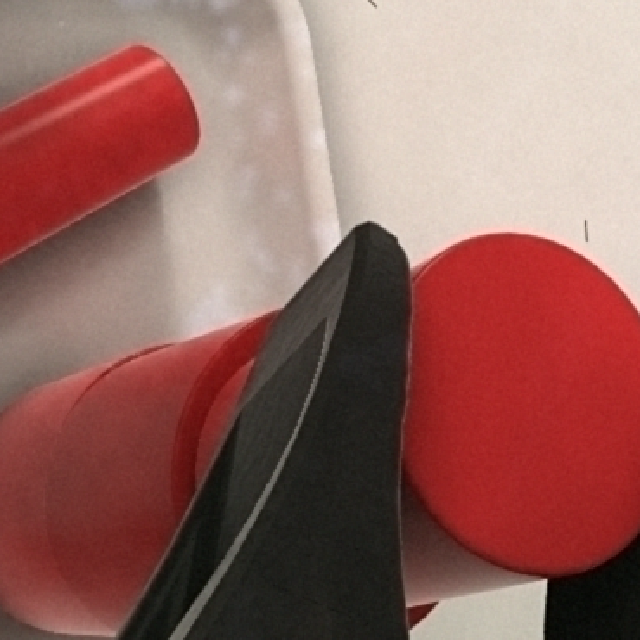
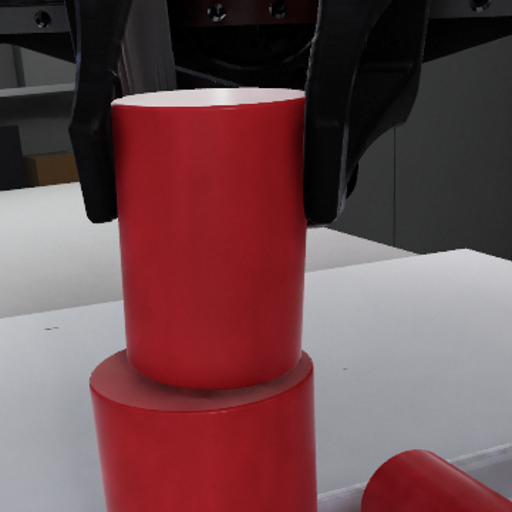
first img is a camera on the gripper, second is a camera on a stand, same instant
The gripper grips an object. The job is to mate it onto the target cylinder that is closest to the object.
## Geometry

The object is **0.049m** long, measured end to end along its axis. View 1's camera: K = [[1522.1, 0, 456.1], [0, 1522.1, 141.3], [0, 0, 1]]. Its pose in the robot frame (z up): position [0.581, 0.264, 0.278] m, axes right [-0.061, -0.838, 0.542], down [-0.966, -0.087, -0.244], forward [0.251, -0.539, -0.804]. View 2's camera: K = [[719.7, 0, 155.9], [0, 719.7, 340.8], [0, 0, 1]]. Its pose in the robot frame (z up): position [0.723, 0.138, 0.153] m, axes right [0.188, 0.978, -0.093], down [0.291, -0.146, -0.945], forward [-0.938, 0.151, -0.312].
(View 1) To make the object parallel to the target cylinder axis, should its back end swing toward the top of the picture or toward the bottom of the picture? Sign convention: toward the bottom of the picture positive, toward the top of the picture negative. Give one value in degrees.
6
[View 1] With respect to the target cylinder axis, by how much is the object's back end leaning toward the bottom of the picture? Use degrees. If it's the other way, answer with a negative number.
-6
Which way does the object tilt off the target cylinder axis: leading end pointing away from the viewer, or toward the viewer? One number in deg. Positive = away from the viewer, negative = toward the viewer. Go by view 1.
1
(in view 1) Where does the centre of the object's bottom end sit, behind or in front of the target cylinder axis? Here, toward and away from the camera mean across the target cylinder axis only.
in front
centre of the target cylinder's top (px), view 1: (337, 473)
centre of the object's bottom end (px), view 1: (325, 476)
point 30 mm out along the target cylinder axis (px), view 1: (464, 455)
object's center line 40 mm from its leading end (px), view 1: (491, 414)
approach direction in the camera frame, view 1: [-0.54, 0.24, 0.80]
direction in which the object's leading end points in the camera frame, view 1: [-0.50, 0.34, 0.79]
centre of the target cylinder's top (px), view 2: (199, 366)
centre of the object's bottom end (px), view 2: (213, 351)
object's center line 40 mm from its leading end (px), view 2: (210, 148)
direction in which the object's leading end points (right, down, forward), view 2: [0.04, 0.92, 0.40]
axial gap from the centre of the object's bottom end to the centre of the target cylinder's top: 2.5 mm
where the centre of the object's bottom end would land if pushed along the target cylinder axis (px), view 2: (214, 363)
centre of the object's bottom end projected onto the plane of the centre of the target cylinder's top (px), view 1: (315, 478)
